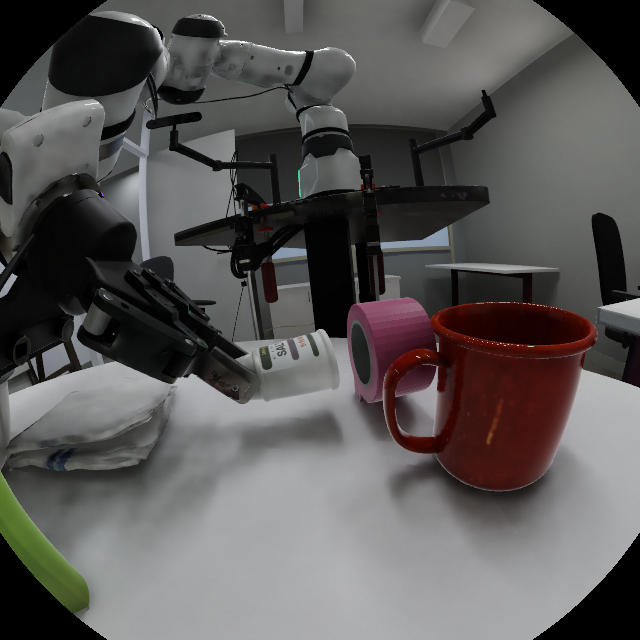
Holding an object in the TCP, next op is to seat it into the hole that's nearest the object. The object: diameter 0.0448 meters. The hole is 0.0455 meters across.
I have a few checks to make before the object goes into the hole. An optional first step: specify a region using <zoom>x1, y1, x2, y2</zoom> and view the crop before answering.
<zoom>230, 270, 390, 430</zoom>
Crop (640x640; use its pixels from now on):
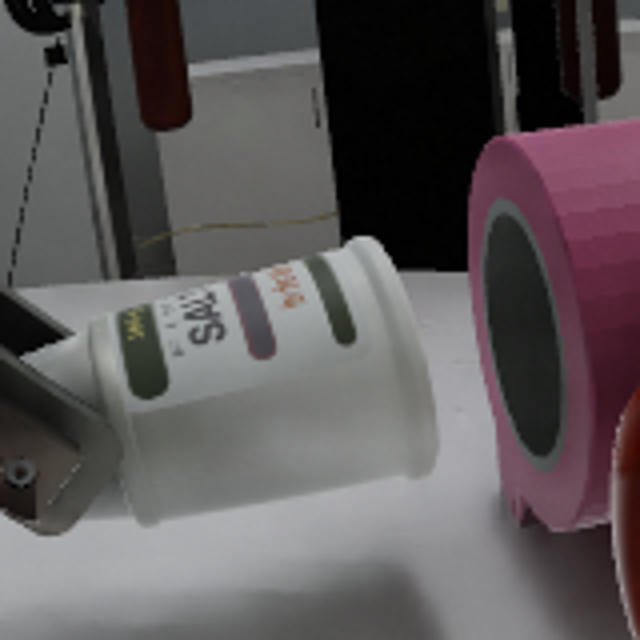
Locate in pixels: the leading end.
(399, 355)
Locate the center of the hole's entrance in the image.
(519, 336)
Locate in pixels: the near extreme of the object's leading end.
(426, 350)
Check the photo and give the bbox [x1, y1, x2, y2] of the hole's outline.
[485, 213, 561, 458]
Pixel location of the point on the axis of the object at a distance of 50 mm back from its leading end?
(125, 425)
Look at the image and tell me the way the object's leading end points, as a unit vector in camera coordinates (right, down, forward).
[0.95, -0.23, 0.19]
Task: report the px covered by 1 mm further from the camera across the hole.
1.4
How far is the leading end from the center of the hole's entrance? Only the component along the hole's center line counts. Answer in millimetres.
23 mm
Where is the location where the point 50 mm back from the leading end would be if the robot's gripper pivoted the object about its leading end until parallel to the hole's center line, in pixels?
(120, 396)
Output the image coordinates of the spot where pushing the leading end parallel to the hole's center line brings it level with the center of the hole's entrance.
(521, 335)
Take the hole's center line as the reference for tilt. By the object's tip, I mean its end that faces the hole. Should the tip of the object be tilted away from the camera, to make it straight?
No
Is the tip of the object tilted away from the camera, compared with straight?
Yes
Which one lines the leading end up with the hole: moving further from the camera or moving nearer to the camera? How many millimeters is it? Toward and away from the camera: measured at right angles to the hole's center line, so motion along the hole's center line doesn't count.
Unclear from this view: somewhere between 9 mm nearer and 3 mm further. A closer look or another angle would help.
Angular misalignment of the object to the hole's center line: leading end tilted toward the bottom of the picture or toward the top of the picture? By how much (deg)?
up, 5.9°
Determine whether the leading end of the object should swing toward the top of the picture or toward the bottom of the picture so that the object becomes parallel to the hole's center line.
down
